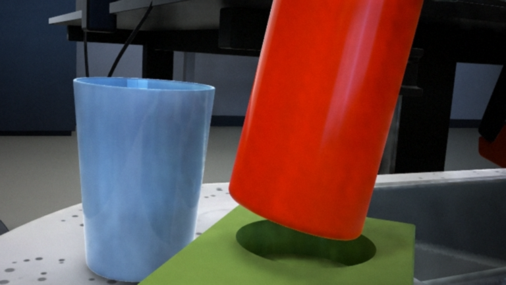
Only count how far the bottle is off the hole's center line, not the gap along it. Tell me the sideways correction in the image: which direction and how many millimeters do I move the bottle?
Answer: Right, 3.7 mm
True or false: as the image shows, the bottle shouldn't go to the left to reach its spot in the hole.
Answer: True
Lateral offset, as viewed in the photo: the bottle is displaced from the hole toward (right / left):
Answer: Left
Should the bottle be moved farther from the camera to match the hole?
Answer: Yes
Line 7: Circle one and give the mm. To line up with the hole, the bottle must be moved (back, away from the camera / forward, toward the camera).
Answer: Back, away from the camera, 4.5 mm
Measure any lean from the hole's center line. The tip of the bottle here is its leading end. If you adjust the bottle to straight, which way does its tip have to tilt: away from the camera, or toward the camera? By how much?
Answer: Away from the camera, 6 degrees
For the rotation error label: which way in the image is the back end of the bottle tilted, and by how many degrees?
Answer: Right, 13°
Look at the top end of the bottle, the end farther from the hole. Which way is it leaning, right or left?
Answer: Right
